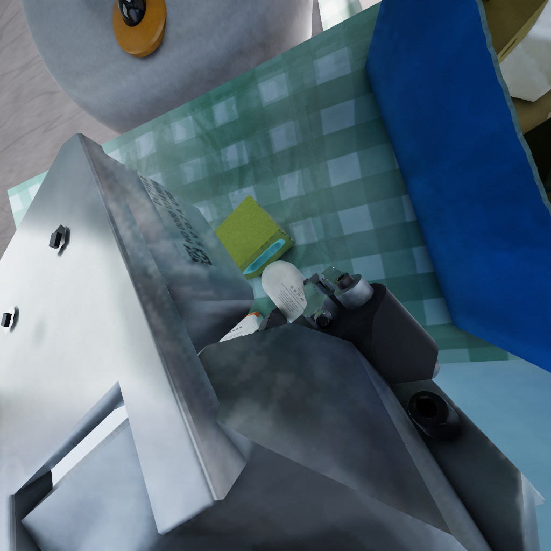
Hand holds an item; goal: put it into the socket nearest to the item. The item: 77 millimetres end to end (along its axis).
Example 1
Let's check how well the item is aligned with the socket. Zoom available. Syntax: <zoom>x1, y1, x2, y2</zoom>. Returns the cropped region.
<zoom>220, 210, 340, 330</zoom>
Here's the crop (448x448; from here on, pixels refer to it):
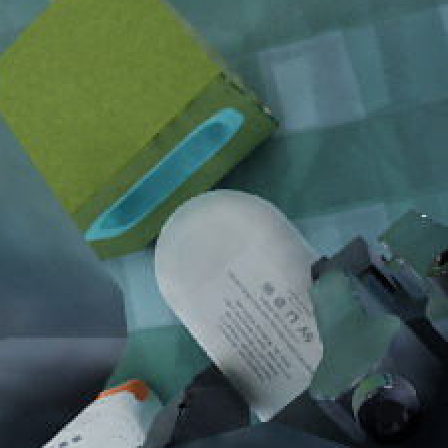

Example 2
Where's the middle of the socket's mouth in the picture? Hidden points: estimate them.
x=167, y=177

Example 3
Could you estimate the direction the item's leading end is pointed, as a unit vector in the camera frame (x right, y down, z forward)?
[-0.63, -0.76, 0.17]

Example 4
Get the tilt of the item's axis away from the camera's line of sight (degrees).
77

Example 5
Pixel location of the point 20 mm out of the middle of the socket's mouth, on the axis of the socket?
x=214, y=234

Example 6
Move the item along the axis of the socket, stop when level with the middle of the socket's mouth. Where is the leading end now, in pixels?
x=161, y=180

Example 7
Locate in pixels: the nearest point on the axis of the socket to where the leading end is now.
x=190, y=205

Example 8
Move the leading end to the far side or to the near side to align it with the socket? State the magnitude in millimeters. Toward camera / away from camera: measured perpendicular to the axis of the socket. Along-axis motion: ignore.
Hard to tell from this view: probably between 5.0 mm to the near side and 7.0 mm to the far side. A closer look or another angle would help.

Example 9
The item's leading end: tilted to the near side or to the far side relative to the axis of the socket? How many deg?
5° to the far side

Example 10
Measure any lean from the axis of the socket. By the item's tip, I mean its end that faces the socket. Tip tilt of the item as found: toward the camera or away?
As found, the tip is tilted 5° away from the camera.

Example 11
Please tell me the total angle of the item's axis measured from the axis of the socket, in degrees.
5
